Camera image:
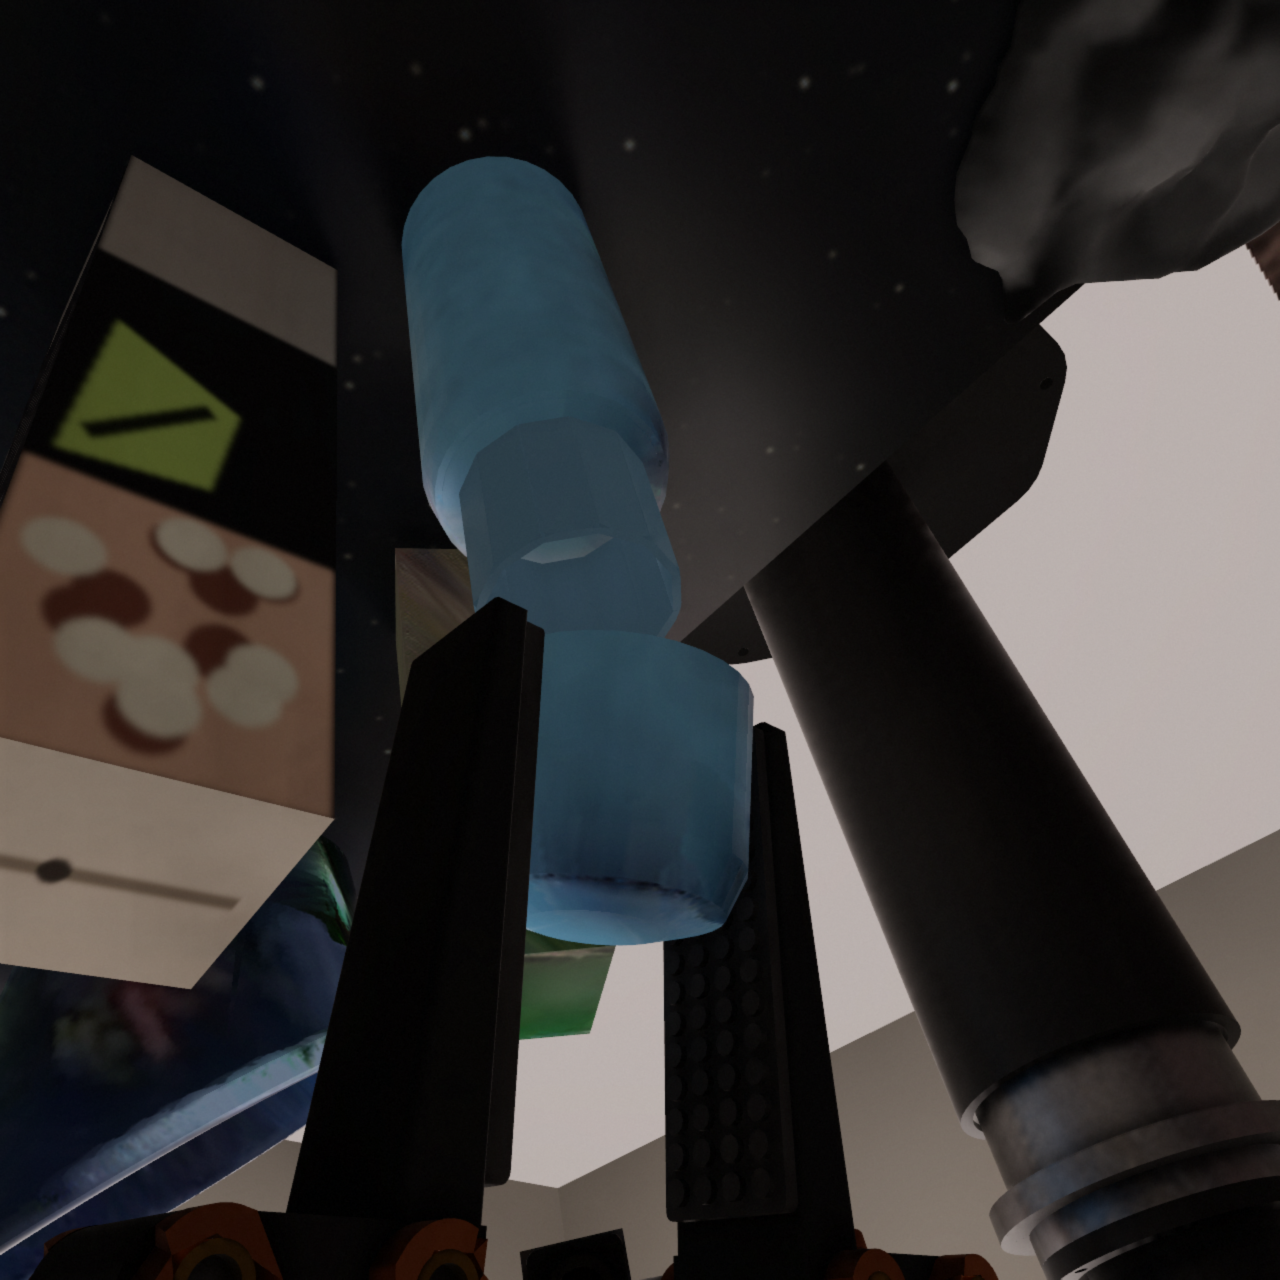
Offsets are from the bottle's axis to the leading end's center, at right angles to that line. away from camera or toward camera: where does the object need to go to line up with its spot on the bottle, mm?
away from camera, 1.3 mm
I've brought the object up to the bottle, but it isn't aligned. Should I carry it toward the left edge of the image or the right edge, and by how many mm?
The left edge, 2.1 mm
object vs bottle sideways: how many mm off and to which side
2.1 mm, right
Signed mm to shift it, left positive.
2.1 mm
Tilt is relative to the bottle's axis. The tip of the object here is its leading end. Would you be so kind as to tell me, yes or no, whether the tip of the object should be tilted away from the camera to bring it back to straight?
Yes
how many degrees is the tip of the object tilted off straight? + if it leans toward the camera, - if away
+14°
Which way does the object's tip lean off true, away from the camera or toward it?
Toward
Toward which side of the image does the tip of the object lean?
Right
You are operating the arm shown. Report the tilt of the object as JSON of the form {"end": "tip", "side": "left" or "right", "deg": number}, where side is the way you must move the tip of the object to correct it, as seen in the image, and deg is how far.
{"end": "tip", "side": "left", "deg": 17}
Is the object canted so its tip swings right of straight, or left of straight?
Right
